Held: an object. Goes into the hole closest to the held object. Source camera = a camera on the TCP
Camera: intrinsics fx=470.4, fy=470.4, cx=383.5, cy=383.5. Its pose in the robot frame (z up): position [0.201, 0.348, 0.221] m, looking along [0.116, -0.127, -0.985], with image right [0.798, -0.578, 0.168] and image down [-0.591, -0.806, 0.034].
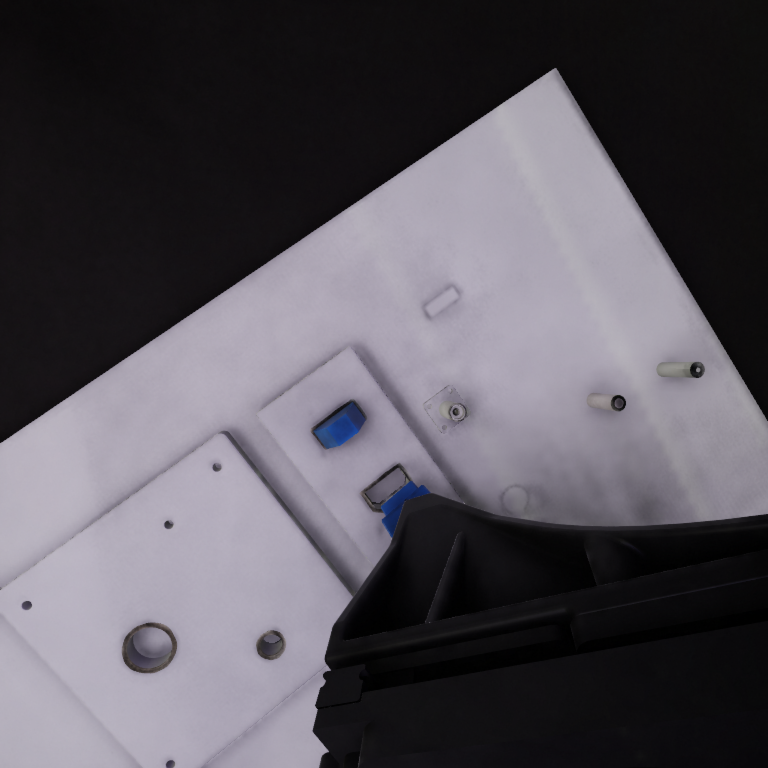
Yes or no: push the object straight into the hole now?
No. Tilt the object's back end 8° left and 11° up in the image, pivoting on its leading end. Roll it 4° clockwise, as seen from its back end. Shift the object 1.9 mm left. Then guide it straight in.

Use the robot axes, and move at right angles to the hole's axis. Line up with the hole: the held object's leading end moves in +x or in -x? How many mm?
-x, 1.8 mm

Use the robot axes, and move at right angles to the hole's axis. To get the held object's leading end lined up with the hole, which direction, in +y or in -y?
+y

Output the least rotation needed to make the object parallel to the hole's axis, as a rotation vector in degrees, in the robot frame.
[-13, 0, 0]

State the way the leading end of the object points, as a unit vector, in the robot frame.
[0.00, 0.23, -0.97]

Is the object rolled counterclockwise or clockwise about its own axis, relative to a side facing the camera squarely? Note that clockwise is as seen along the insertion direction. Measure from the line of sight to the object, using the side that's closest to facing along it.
counterclockwise

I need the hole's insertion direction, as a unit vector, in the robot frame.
[0.00, 0.00, -1.00]

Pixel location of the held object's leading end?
[401, 499]

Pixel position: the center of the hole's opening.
[389, 490]

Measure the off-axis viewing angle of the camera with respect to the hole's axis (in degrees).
18°

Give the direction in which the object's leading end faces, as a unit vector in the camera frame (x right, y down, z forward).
[-0.30, -0.22, 0.93]

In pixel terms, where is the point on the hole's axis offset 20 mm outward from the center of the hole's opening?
[397, 502]

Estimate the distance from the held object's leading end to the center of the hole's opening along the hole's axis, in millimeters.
17.7 mm

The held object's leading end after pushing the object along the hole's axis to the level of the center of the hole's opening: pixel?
[393, 488]

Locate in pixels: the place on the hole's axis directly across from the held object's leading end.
[396, 501]
